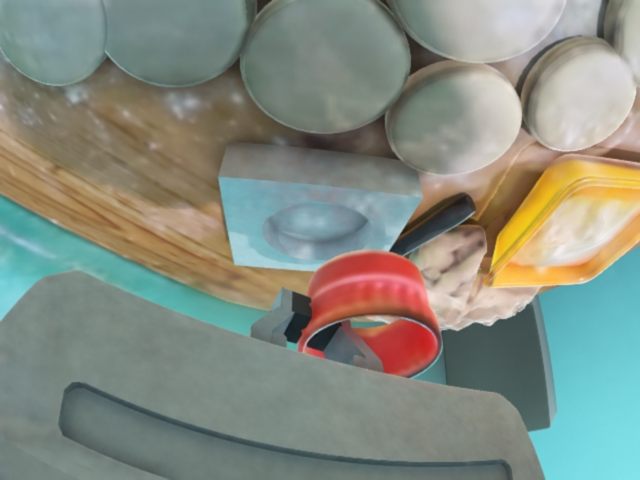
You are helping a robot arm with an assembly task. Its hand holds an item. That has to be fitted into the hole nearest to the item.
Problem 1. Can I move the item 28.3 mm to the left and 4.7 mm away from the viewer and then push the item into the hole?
No. Swing the item's back end 21° away from the viewer, pivoting on its leading end. Then make that move, and slide it straight in.
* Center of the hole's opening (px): [317, 235]
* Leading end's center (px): [366, 294]
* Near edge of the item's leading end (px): [369, 249]
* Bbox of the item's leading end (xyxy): [307, 249, 424, 329]
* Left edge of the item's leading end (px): [307, 294]
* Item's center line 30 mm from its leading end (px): [369, 339]
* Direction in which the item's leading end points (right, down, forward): [0.04, -0.62, 0.78]
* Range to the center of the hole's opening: 20.7 cm
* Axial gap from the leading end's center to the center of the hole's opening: 41.9 mm
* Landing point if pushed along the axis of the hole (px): [362, 230]
